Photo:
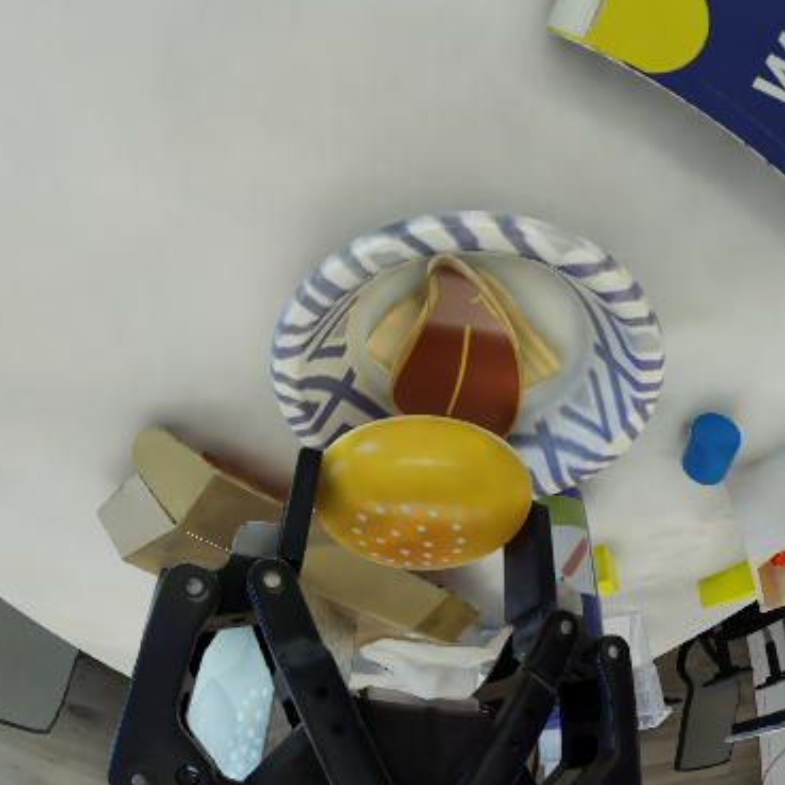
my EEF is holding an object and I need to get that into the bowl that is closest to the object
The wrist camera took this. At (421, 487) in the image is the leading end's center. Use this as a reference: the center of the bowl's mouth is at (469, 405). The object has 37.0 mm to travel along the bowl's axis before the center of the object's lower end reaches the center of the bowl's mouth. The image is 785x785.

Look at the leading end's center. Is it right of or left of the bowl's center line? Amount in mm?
left, 17 mm

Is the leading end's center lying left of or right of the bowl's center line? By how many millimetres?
left, 17 mm
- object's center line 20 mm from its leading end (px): (419, 540)
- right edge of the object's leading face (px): (526, 487)
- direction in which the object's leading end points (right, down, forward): [0.08, -0.82, 0.57]
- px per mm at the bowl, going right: 2.7
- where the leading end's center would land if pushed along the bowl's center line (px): (423, 406)
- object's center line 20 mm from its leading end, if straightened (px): (419, 541)
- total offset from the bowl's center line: 17 mm
